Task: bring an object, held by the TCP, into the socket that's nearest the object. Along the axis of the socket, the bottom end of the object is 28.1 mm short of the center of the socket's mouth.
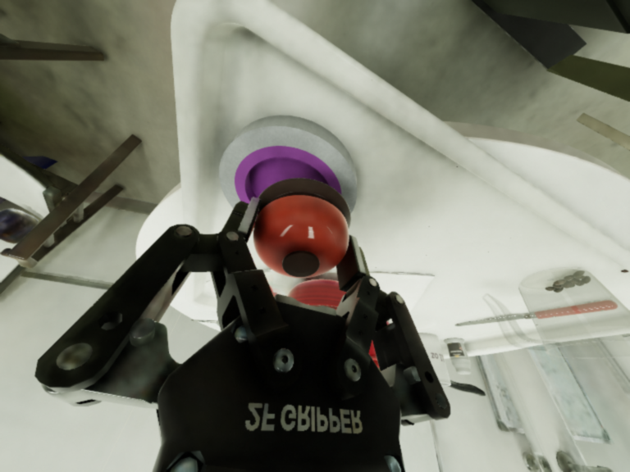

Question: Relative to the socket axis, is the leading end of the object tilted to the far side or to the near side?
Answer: far side
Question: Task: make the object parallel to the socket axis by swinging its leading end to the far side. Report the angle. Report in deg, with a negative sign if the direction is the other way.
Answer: -7
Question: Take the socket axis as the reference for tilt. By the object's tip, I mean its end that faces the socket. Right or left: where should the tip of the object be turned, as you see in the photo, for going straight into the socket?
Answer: right
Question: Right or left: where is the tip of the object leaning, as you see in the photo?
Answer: left
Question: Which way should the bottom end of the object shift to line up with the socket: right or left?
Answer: left
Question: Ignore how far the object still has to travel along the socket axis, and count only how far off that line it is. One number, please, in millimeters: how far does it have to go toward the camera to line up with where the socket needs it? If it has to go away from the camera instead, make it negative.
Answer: -6.0 mm
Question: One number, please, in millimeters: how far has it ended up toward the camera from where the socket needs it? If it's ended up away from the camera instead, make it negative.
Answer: +6.0 mm
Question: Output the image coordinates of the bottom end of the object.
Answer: (302, 219)
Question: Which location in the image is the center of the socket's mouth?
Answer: (288, 197)
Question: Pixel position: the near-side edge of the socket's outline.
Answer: (295, 158)
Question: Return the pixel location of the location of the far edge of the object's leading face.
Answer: (294, 250)
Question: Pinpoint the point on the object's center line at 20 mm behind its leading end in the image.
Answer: (301, 238)
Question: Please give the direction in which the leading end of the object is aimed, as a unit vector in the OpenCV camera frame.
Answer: [0.00, -0.70, 0.72]
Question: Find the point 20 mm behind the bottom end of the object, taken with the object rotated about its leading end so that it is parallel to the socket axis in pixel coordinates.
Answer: (298, 240)
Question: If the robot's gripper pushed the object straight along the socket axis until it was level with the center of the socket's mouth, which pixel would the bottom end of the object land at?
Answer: (306, 195)
